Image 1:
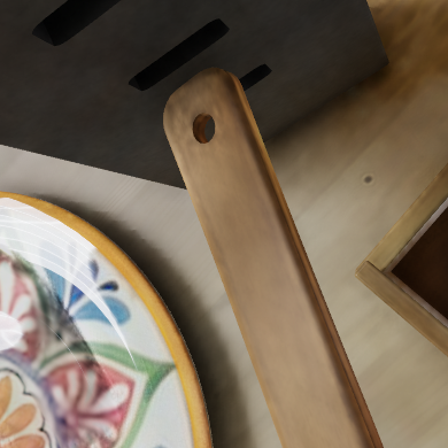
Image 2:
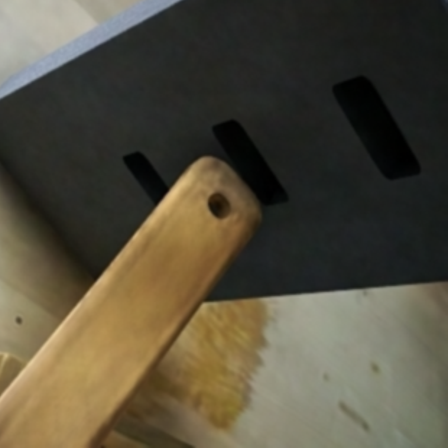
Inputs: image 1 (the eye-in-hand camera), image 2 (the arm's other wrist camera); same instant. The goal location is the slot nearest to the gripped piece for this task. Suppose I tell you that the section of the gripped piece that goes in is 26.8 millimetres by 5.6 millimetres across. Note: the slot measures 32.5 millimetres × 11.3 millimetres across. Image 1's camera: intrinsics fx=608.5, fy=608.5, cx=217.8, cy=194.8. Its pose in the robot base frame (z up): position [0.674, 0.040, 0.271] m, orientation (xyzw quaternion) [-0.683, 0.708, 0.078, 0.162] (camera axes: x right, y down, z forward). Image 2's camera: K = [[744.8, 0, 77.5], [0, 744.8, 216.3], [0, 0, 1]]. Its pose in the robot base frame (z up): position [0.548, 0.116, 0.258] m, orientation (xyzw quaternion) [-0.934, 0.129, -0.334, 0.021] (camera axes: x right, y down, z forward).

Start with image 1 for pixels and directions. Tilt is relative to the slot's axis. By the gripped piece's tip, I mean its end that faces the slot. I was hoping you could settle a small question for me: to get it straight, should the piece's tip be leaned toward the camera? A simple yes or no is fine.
Yes
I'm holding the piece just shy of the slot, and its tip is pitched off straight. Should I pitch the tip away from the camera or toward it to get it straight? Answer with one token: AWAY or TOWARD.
TOWARD
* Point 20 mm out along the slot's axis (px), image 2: (221, 205)
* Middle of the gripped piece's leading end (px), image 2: (234, 182)
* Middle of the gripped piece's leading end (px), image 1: (192, 84)
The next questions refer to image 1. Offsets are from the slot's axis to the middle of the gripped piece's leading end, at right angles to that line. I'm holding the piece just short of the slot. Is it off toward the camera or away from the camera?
It's off away from the camera.
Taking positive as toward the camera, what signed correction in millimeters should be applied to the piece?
+1 mm
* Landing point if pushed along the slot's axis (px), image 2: (248, 163)
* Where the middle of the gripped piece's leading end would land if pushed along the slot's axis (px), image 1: (178, 58)
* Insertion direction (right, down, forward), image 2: [0.55, -0.64, 0.54]
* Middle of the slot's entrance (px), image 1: (178, 56)
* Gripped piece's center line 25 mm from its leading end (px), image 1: (221, 160)
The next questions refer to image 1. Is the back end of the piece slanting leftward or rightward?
It slants leftward.
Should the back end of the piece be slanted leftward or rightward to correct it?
It should be slanted rightward.
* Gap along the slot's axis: 9 mm
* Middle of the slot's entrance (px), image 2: (250, 164)
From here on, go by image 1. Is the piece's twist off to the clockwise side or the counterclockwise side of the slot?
counterclockwise
